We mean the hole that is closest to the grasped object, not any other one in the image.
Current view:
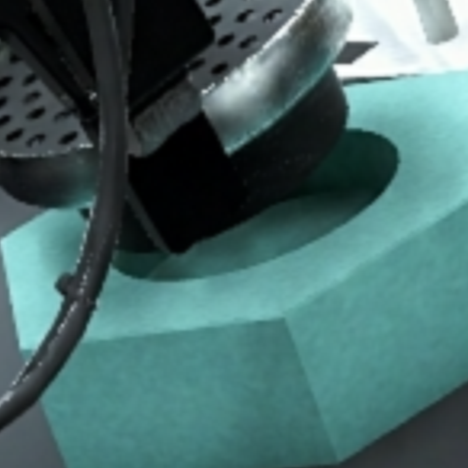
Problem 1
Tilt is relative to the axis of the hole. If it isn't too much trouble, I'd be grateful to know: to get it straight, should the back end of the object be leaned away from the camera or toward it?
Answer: Away
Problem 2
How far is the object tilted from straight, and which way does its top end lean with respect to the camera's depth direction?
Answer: 4 degrees, top end toward the camera
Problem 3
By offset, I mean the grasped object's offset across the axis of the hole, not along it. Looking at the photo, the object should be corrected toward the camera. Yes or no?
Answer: Yes
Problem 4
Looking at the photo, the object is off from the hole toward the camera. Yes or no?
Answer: No
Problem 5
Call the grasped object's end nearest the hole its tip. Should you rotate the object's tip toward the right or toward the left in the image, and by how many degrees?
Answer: Toward the left, 8°
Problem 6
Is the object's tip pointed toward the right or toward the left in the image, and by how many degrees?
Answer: Toward the right, 8°
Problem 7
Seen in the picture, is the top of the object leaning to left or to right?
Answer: left
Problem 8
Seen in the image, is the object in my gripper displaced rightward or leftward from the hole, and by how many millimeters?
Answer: Leftward, 3 mm
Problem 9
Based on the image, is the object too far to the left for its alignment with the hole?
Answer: Yes
